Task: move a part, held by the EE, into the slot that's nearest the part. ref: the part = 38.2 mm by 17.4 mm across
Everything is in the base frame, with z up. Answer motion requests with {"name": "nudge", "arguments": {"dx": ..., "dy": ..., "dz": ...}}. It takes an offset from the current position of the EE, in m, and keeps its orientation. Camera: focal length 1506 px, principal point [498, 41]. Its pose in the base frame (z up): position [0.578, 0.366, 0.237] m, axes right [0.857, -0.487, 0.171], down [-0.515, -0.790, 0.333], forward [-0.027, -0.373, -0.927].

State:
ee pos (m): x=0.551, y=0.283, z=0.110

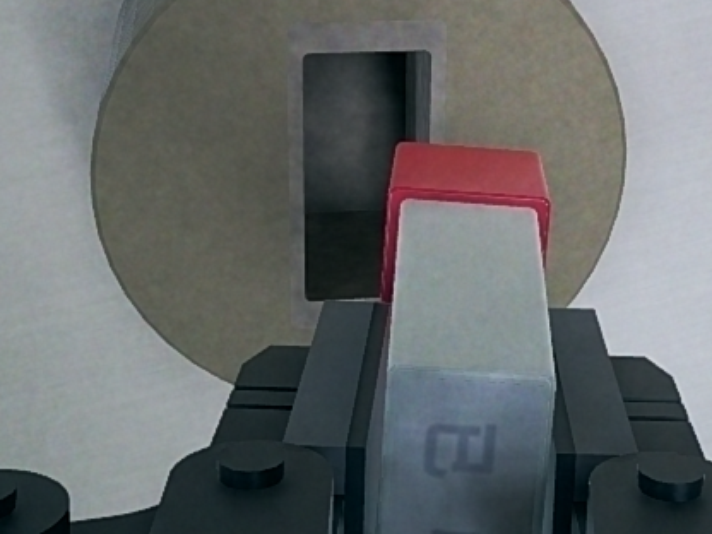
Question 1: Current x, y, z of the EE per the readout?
x=0.551, y=0.283, z=0.110

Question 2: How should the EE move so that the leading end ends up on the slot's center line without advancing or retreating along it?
{"name": "nudge", "arguments": {"dx": -0.007, "dy": 0.004, "dz": 0.000}}
